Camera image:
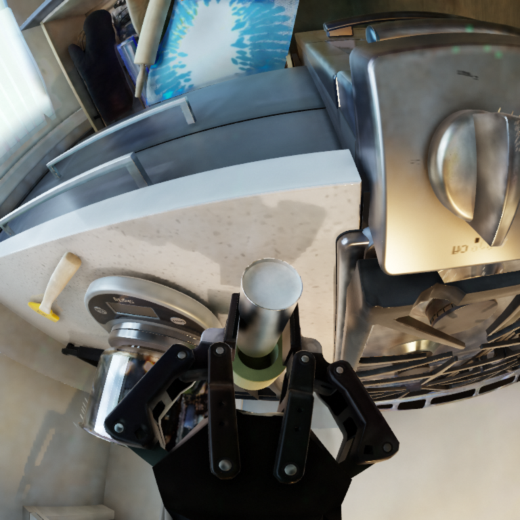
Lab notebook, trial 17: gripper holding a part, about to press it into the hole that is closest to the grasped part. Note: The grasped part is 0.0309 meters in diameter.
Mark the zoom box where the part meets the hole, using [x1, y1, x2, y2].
[180, 260, 320, 400]
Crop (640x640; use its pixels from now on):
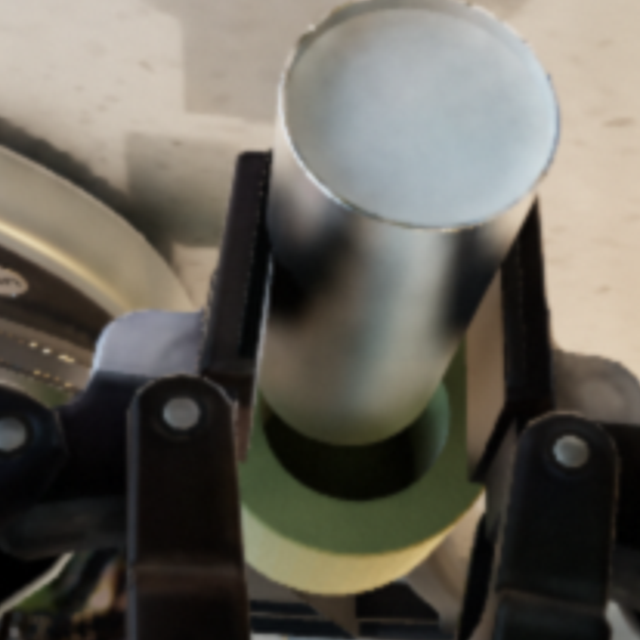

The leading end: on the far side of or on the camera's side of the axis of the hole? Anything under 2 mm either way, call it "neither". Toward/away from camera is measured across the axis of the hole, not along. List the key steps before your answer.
Leading end at [346, 357], hole at [355, 410]
Gap along the axis ≈ 10.4 mm
Pushed straight in, it lands at [340, 377]
Its miss has a component of 26.6 px away from the camera
Scale that way ≈ 5.4 px/mm
Offset = 26.6 / 5.4 = 4.9 mm
Final answer: Far side

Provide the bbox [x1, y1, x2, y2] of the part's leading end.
[253, 273, 438, 445]

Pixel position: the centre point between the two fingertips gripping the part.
[378, 209]

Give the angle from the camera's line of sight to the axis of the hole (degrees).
18

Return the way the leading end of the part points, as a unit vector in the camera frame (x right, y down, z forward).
[-0.12, 0.60, 0.79]

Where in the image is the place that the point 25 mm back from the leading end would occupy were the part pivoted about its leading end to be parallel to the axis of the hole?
[364, 300]
